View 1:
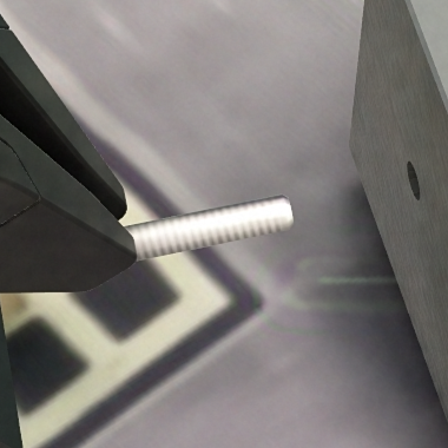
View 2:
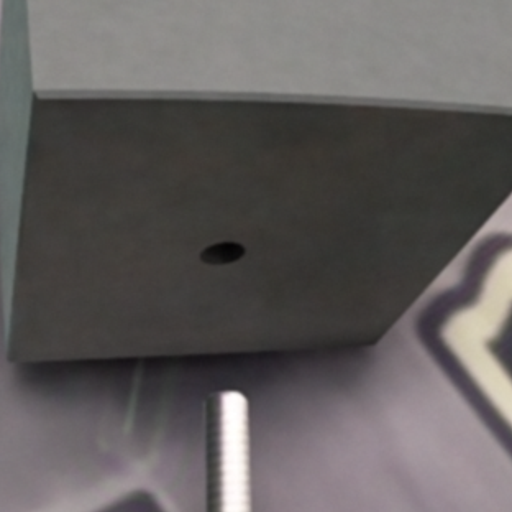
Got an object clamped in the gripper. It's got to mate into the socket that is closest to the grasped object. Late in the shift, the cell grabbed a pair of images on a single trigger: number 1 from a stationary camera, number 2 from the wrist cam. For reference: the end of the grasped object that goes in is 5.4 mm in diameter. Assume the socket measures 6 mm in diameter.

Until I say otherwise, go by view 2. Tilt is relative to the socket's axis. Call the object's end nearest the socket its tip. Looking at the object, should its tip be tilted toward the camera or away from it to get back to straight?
away
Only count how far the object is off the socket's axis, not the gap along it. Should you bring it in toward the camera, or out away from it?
In toward the camera
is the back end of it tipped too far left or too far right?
left
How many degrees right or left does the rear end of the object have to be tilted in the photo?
7° right.
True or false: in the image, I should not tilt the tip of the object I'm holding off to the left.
False
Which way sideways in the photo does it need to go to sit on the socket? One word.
right
